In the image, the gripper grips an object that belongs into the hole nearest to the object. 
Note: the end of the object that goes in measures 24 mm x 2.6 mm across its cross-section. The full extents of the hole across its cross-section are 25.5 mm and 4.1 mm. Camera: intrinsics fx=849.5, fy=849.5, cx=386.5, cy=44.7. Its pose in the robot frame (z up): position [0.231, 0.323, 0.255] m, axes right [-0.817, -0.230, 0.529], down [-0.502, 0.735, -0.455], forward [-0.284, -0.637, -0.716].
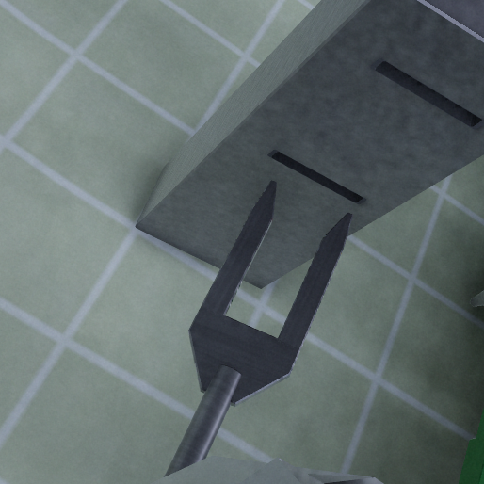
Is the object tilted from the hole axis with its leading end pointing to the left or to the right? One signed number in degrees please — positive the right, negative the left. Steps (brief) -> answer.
Leading end at (311, 199)
50 mm back along its center line: (220, 393)
If it were straight, that would be at (243, 402)
The difference has a component of 24.9 px to the left
At about 4.78 px/mm, that's 24.9 / 4.78 = 5.2 mm
Its rear end leans asin(5.2 / 50) = 6° that way, so its leading end points to the right
Answer: 6

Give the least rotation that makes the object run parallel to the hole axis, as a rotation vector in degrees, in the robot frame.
[2, 0, 6]

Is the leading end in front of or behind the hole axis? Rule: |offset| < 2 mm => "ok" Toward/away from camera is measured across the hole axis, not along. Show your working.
Leading end at (311, 199), hole at (317, 177)
Gap along the axis ≈ 6.1 mm
Pushed straight in, it lands at (318, 178)
Its miss has a component of 0.3 px away from the viewer
Scale that way ≈ 2.0 px/mm
Offset = 0.3 / 2.0 = 0.2 mm
Answer: ok

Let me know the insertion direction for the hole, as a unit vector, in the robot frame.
[0.00, -1.00, 0.00]

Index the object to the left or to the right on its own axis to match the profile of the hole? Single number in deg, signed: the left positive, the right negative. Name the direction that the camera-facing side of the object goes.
-21

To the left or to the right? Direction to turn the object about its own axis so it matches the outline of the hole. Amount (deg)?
21 degrees right
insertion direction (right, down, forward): [0.23, -0.74, 0.64]
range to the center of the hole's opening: 21.7 cm
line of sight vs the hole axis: 60 degrees
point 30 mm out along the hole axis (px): (280, 287)
